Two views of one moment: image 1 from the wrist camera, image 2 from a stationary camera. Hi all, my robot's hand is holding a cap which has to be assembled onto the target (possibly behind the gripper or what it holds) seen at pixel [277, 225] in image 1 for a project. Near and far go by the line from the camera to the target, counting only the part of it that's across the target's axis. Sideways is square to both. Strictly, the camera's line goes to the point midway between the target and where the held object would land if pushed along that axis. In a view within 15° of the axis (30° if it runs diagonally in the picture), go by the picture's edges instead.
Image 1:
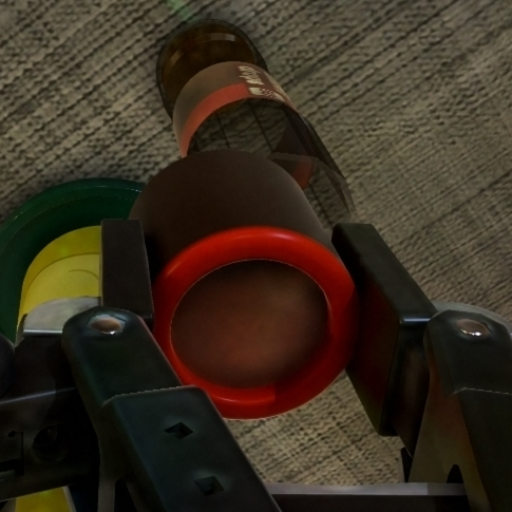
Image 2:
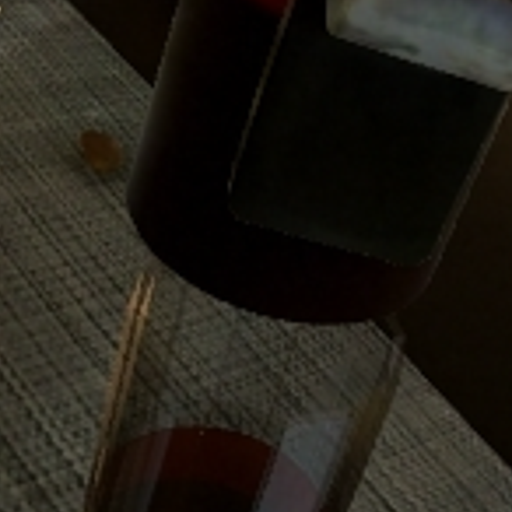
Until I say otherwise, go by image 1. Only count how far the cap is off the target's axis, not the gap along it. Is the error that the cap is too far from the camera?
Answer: No
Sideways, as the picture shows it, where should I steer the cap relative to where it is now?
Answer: Further right
